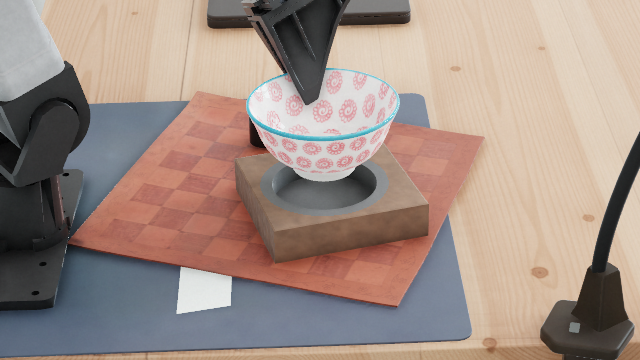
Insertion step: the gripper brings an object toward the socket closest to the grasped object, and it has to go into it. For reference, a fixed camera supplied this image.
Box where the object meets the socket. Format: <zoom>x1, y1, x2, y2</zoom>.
<zoom>220, 70, 430, 280</zoom>
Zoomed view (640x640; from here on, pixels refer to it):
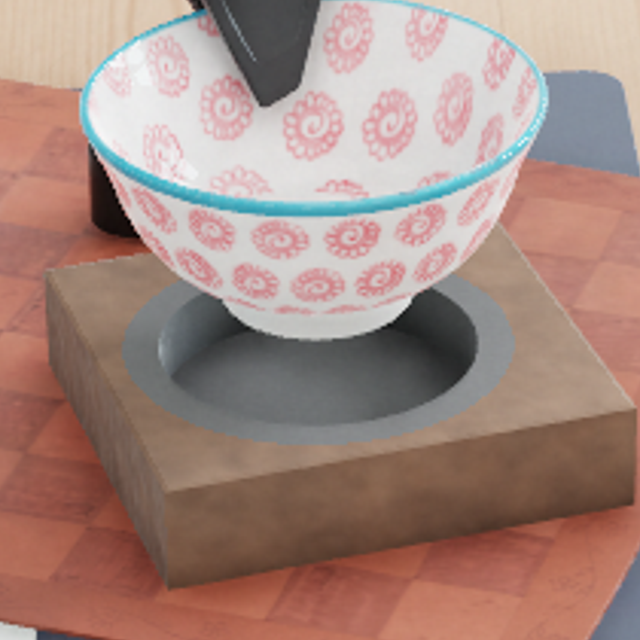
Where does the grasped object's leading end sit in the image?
[318, 293]
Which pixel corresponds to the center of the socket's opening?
[318, 343]
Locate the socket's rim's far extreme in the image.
[316, 266]
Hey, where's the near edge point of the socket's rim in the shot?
[319, 425]
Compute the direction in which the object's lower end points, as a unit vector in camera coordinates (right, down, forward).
[0.03, 0.87, 0.50]
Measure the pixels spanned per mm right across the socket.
3.8
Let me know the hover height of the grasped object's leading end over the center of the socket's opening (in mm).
16 mm
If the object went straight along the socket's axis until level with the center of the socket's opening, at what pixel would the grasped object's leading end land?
[319, 346]
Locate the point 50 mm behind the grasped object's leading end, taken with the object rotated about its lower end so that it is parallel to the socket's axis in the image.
[314, 123]
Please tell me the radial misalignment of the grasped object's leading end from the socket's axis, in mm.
1 mm
